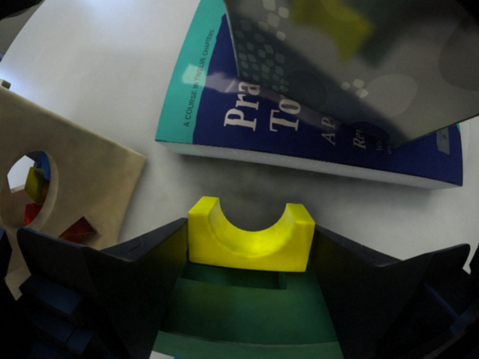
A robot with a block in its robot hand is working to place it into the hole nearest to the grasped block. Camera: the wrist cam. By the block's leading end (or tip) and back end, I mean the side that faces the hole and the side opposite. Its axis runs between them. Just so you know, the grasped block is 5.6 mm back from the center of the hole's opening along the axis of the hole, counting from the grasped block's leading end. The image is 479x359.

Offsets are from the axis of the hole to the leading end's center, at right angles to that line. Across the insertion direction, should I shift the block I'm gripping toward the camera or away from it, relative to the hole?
I should shift it toward the camera.

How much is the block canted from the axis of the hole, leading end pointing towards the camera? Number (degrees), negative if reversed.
+7

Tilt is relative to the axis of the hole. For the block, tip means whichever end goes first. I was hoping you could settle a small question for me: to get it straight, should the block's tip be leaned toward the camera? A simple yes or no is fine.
No
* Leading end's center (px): (248, 255)
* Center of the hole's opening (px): (229, 265)
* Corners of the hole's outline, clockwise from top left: (185, 243), (282, 253), (287, 289), (167, 275)
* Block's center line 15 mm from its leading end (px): (250, 231)
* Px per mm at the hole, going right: 1.8
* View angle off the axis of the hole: 49°
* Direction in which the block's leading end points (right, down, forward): [-0.06, 0.98, 0.19]
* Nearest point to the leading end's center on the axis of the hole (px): (230, 258)
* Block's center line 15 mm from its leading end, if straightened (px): (250, 233)
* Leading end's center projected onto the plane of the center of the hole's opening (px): (247, 262)
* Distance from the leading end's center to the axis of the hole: 10.5 mm
